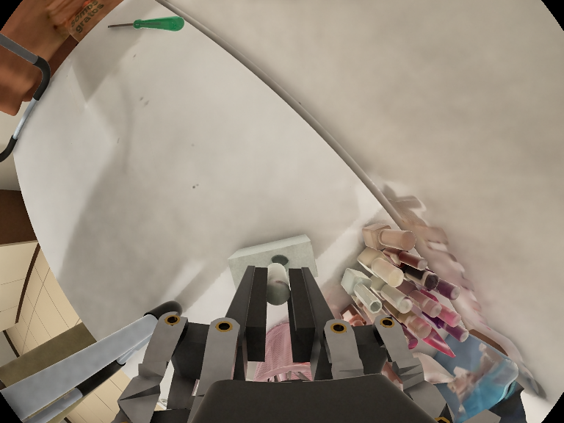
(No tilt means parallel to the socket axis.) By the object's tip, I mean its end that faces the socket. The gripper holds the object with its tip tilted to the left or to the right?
The tip is tilted to the left.
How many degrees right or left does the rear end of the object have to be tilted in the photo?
4° left.
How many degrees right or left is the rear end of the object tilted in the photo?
4° right.
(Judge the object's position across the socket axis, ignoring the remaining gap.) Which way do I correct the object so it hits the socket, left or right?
right
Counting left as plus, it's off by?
2.1 mm
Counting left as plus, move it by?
-2.1 mm
